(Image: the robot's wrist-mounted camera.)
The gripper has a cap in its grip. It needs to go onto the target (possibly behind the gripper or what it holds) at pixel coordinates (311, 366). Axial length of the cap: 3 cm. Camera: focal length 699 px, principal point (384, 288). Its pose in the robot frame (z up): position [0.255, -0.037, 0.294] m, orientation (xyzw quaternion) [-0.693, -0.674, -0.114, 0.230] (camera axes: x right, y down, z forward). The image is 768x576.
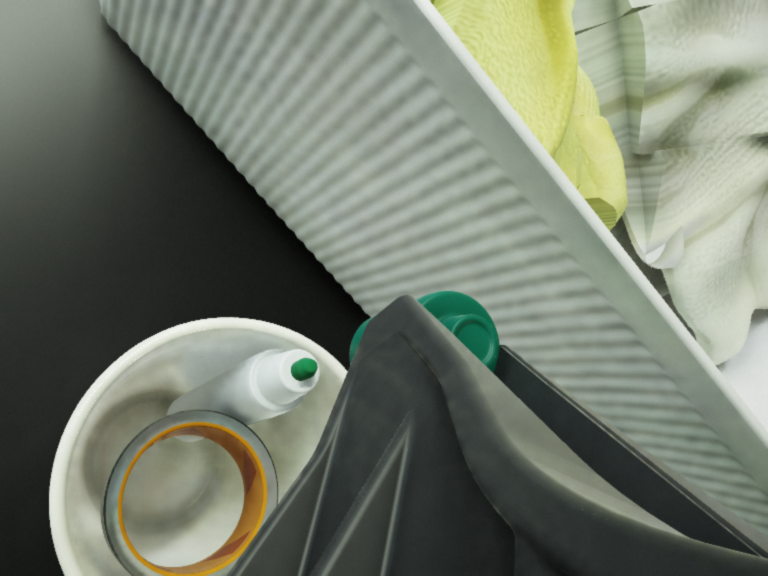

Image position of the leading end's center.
(387, 356)
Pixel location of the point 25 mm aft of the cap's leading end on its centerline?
(456, 342)
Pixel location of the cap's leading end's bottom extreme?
(394, 399)
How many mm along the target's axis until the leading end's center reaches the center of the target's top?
35.1 mm
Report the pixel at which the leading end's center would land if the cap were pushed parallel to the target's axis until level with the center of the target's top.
(318, 368)
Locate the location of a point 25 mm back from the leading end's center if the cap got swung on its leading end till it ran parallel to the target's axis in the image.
(457, 344)
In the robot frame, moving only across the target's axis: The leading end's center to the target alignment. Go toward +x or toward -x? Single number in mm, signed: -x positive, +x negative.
0.5
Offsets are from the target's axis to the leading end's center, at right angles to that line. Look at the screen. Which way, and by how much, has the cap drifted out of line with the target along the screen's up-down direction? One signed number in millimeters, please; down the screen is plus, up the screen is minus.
+0.7 mm
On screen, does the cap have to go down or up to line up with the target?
Up
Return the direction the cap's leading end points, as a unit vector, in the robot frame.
[0.02, 0.01, -1.00]
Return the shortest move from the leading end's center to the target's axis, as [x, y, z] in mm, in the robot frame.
[-0.5, -1.8, 0.0]
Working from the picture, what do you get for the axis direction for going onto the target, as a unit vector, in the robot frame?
[0.00, 0.00, -1.00]
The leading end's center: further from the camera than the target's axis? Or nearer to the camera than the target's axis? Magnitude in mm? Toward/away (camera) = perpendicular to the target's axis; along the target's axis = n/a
Further, 1.7 mm
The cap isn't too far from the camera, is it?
Yes, it is.
